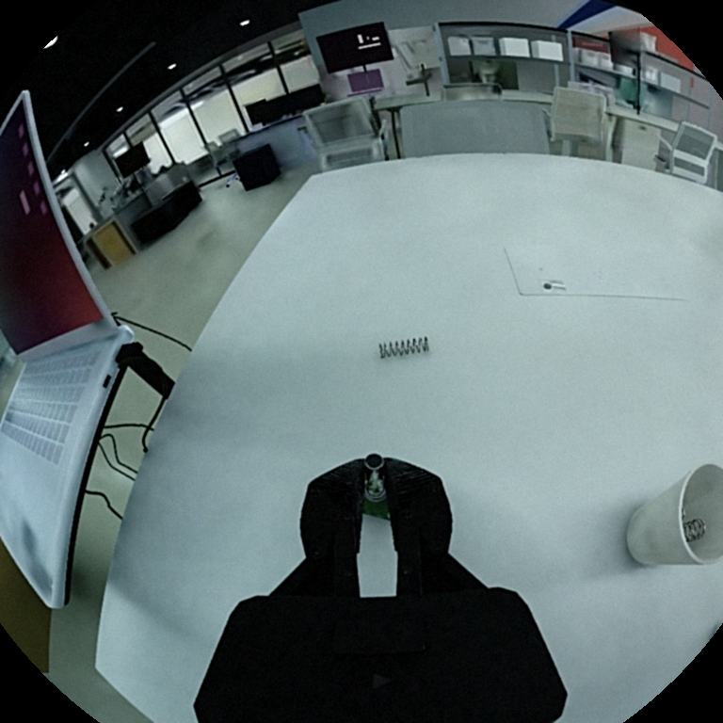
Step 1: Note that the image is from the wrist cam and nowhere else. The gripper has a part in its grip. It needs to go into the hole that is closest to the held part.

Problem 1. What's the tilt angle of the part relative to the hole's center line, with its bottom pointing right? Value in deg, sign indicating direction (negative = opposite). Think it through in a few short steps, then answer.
Bottom at (375, 489)
50 mm back along its center line: (374, 466)
If it were straight, that would be at (358, 469)
The difference has a component of 15.7 px right
At about 1.7 px/mm, that's 15.7 / 1.7 = 9.2 mm
Its upper end leans asin(9.2 / 50) = 11° that way, so its bottom points left
=> -11

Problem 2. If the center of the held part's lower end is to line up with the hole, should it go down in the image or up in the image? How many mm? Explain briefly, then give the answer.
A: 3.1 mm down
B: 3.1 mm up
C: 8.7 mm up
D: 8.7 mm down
Bottom at (375, 489), hole at (376, 488)
Gap along the axis ≈ 7.8 mm
Pushed straight in, it lands at (377, 492)
Its miss has a component of 4.0 px down in the image
Scale that way ≈ 1.27 px/mm
Offset = 4.0 / 1.27 = 3.1 mm
=> B

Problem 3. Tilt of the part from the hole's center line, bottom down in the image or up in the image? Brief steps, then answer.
Bottom at (375, 489)
50 mm back along its center line: (374, 466)
If it were straight, that would be at (358, 469)
The difference has a component of 2.8 px up in the image
At about 1.62 px/mm, that's 2.8 / 1.62 = 1.7 mm
Its upper end leans asin(1.7 / 50) = 2° that way, so its bottom points down in the image
=> down
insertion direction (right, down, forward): [0.24, 0.60, 0.77]
